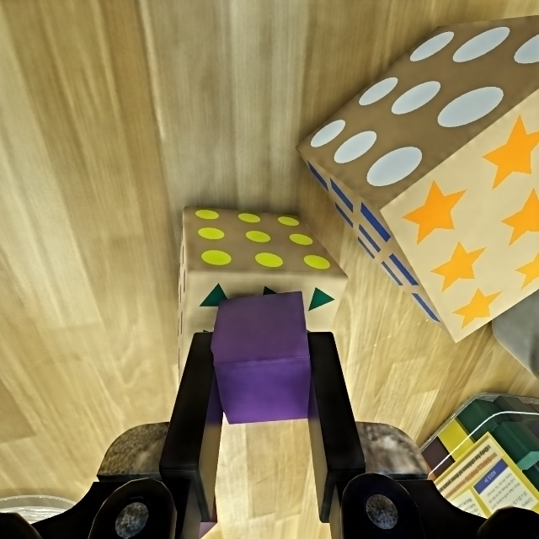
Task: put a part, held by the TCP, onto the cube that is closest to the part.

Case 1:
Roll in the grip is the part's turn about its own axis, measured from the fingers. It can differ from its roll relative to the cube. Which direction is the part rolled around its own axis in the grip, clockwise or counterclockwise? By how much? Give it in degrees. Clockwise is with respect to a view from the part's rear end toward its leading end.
8° counterclockwise
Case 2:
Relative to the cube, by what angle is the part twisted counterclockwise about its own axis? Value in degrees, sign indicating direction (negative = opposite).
20
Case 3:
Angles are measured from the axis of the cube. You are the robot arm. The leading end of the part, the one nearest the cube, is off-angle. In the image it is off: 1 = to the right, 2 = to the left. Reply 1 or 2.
1
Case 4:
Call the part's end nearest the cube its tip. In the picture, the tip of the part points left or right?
right
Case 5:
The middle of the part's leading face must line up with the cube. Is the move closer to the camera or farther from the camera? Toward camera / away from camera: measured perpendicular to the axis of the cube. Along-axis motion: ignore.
farther
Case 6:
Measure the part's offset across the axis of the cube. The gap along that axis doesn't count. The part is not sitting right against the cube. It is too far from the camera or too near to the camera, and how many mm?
Too near to the camera, by 11 mm.
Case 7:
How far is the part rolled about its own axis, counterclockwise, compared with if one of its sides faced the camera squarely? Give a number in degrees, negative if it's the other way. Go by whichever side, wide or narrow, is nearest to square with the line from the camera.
10
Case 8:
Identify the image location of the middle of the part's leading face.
[266, 325]
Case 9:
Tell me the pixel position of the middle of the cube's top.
[261, 339]
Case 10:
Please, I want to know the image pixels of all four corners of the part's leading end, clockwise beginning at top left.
[219, 299], [301, 289], [308, 348], [236, 355]
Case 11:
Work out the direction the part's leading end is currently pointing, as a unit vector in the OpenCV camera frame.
[0.01, -0.57, 0.82]
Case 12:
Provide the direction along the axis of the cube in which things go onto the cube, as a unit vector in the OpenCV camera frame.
[-0.24, -0.53, 0.82]
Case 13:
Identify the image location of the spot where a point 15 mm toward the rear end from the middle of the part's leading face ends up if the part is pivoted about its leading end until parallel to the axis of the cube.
[278, 360]
